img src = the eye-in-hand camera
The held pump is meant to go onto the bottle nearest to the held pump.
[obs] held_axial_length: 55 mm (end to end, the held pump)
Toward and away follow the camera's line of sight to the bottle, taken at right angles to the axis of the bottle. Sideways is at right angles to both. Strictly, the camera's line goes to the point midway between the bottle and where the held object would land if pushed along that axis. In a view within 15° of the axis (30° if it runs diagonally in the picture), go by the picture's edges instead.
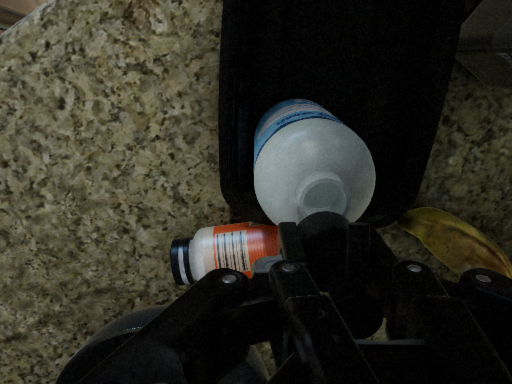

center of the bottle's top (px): (325, 203)
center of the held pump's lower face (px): (323, 241)
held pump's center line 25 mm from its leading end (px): (336, 269)
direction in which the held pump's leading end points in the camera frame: [-0.02, -0.30, 0.95]
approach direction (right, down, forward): [-0.01, -0.32, 0.95]
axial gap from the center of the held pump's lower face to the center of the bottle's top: 19.1 mm
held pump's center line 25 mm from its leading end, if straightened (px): (335, 270)
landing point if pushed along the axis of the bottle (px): (317, 223)

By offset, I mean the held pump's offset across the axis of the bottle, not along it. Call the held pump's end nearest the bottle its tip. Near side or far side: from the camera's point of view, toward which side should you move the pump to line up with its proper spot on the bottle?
Near side

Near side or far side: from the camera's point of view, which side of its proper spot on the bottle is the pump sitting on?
Far side

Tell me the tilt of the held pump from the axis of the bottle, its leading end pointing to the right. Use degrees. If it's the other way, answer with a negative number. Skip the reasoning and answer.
-1

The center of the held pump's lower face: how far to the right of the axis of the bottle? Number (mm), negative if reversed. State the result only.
-7.1

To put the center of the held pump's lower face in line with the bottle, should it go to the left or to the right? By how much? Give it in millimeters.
7.1 mm right

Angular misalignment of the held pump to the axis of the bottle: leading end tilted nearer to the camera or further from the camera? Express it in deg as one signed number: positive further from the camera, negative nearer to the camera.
1
